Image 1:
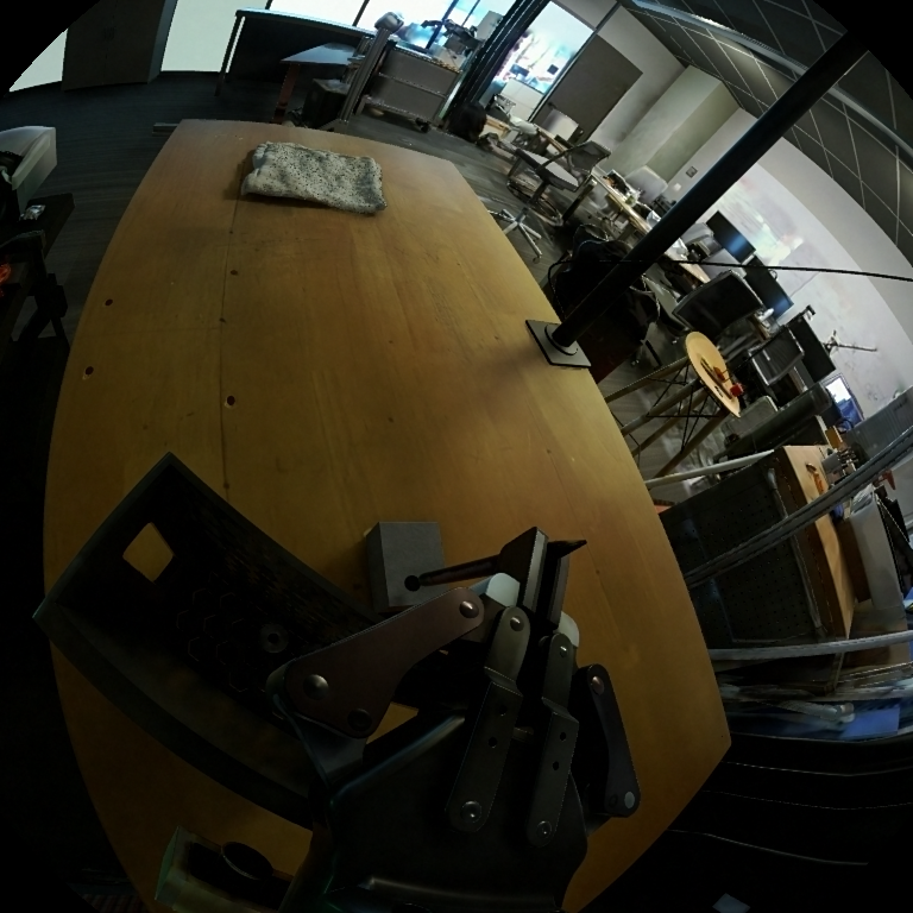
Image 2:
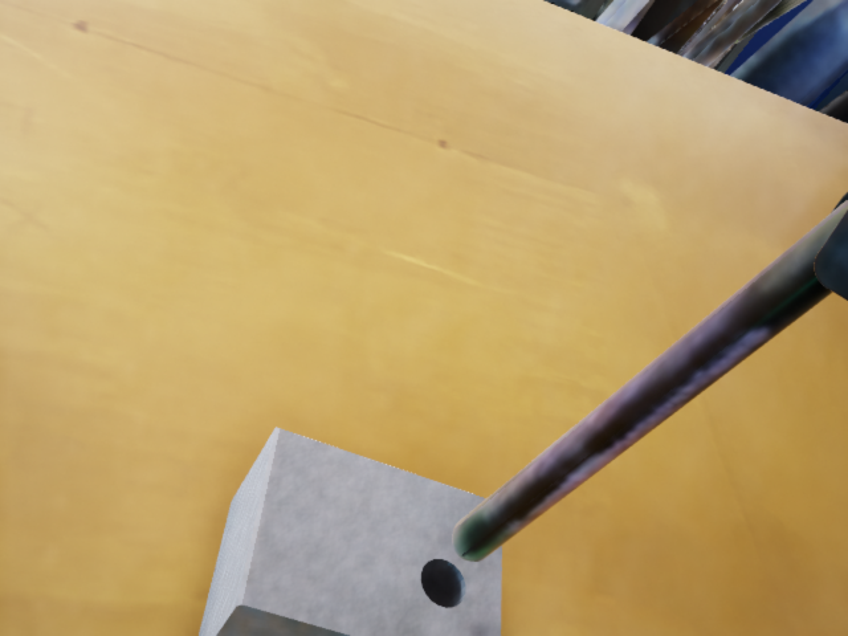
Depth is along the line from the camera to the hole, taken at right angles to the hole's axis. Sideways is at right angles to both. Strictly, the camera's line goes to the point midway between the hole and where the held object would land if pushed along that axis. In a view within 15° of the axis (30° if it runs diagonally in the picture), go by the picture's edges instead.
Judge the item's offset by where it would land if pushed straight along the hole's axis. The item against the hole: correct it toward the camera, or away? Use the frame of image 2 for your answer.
toward the camera
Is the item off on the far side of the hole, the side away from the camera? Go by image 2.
Yes
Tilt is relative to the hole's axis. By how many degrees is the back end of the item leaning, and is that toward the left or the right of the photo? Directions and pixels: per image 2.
6°, toward the right.
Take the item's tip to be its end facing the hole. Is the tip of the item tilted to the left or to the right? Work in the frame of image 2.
The tip is tilted to the left.
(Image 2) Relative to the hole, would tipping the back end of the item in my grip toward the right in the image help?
No
